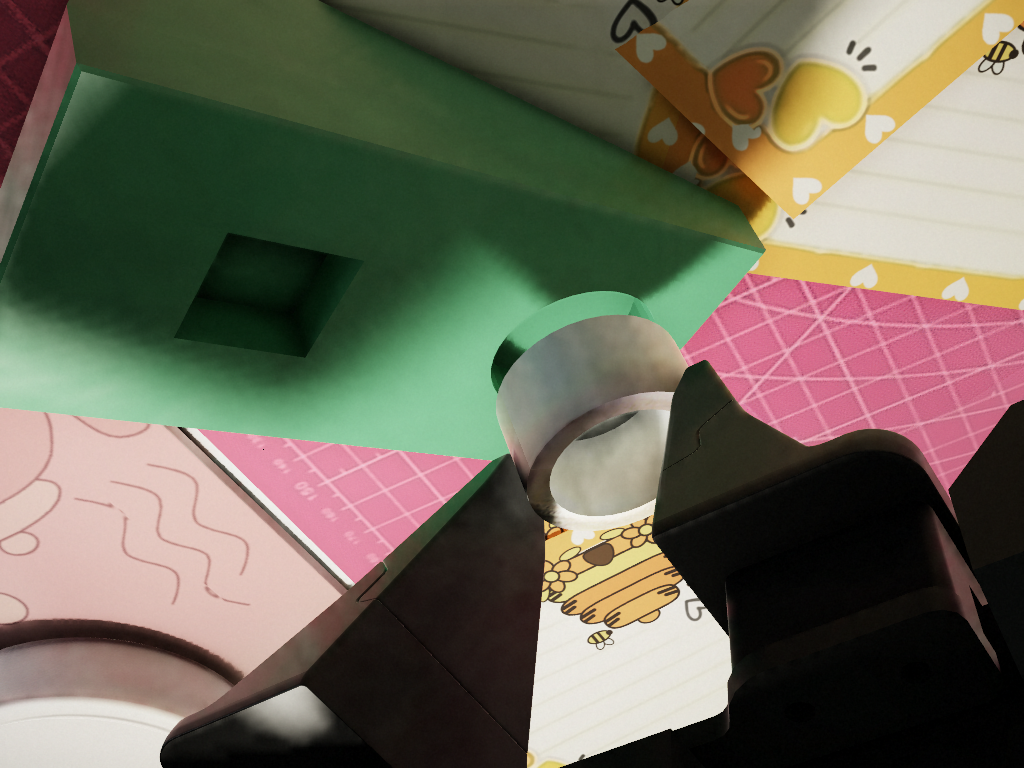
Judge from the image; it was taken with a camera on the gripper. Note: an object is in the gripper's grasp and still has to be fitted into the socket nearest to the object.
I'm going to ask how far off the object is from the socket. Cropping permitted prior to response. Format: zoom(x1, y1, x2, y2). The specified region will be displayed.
zoom(230, 10, 760, 540)
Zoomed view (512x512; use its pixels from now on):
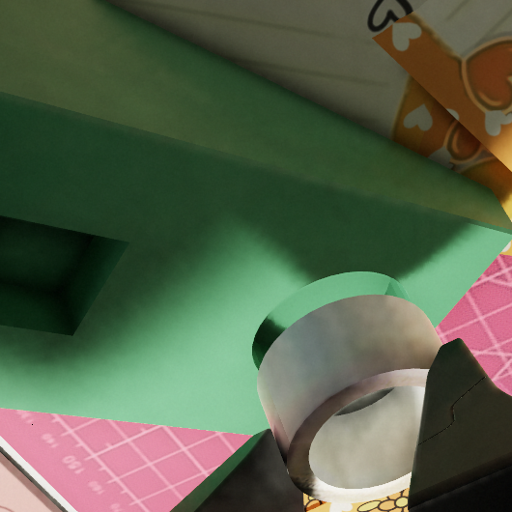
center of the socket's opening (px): [332, 331]
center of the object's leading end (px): [346, 364]
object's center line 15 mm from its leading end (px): [374, 424]
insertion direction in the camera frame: [-0.31, -0.75, 0.59]
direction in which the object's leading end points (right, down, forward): [-0.28, -0.69, 0.66]
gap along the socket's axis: 22.6 mm
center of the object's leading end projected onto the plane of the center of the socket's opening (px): [307, 279]
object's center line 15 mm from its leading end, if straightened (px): [375, 428]
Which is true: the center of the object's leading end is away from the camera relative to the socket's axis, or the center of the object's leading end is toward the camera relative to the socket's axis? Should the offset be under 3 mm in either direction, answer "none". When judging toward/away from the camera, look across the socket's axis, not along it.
toward
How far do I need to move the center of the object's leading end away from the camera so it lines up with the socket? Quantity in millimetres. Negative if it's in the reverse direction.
19.3
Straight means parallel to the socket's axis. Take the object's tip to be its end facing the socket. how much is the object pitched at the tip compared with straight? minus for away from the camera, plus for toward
-5.2°
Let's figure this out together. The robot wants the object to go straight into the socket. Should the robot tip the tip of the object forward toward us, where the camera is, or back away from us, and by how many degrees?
Forward toward us, 5.2 degrees.
